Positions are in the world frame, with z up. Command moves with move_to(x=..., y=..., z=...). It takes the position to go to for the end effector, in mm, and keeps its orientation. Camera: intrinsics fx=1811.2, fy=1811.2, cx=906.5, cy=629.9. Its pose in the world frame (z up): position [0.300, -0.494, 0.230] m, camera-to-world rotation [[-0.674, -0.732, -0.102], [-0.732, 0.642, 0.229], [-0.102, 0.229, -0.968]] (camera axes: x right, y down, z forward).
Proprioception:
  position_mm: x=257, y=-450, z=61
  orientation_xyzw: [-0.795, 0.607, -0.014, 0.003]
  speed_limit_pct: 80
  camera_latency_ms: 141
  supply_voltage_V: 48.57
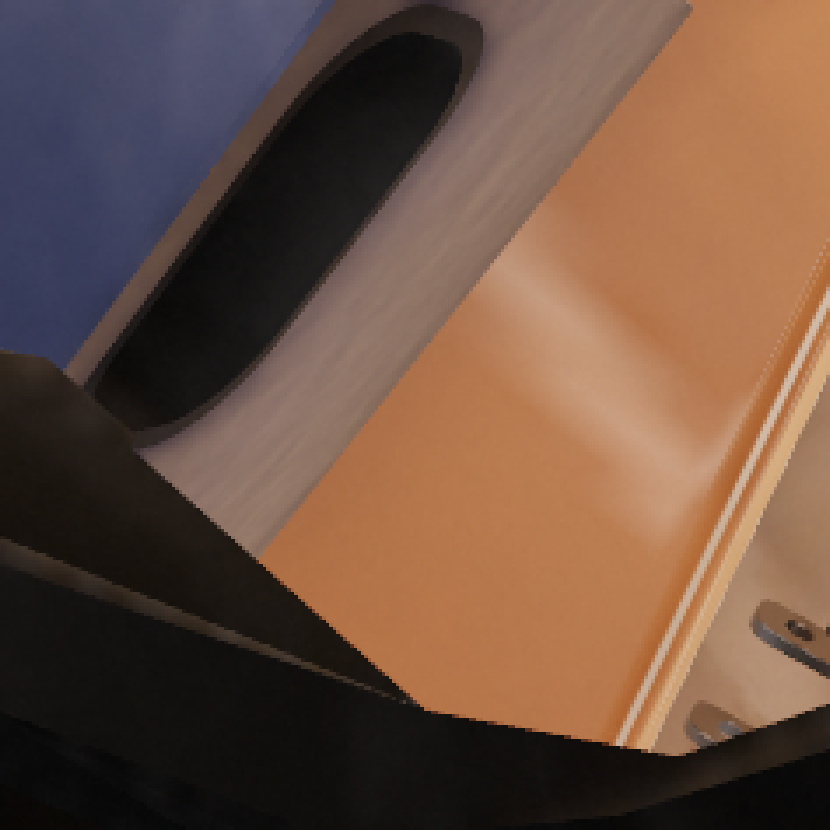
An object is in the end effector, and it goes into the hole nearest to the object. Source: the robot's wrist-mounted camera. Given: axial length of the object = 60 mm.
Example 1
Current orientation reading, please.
[-0.795, 0.607, -0.014, 0.003]
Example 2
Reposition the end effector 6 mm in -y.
move_to(x=257, y=-456, z=61)
